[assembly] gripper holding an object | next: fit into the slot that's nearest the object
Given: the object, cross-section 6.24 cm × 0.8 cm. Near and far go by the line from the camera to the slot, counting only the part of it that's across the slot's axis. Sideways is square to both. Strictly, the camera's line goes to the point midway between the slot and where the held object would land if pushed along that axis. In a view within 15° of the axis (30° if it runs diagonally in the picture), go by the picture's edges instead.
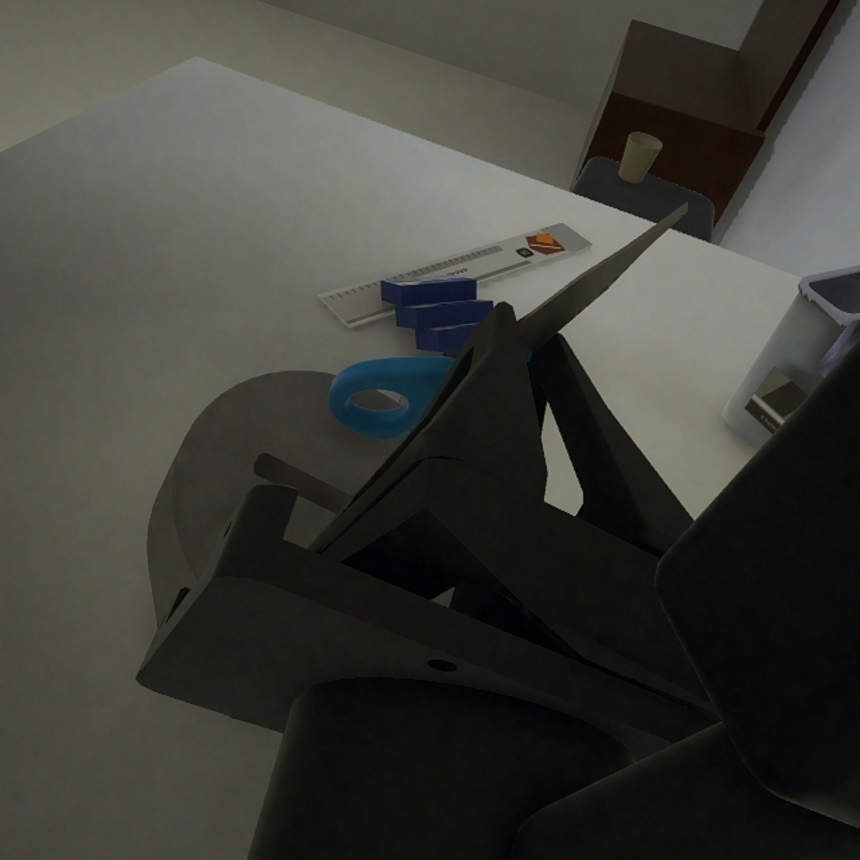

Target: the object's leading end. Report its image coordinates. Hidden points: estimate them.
(397, 441)

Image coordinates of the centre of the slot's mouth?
(343, 504)

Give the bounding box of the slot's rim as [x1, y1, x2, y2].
[253, 456, 424, 550]

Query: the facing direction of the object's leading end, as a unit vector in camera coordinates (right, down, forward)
[-0.45, 0.35, 0.82]

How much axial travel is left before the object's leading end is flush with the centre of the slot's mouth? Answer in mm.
11.8 mm

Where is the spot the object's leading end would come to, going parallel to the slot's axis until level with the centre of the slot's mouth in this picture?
(381, 457)

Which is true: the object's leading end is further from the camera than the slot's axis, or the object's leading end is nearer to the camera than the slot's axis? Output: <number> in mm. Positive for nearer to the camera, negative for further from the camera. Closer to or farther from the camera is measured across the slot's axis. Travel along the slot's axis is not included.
-26.6

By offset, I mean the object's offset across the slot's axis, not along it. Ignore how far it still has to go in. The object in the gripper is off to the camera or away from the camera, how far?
Away from the camera, 26.6 mm.

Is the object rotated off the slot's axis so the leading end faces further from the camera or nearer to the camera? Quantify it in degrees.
11° further

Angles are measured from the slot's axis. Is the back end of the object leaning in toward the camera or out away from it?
toward

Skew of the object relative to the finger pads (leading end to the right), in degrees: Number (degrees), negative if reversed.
0

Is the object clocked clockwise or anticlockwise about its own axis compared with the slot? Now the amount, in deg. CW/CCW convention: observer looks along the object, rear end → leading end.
6° anticlockwise
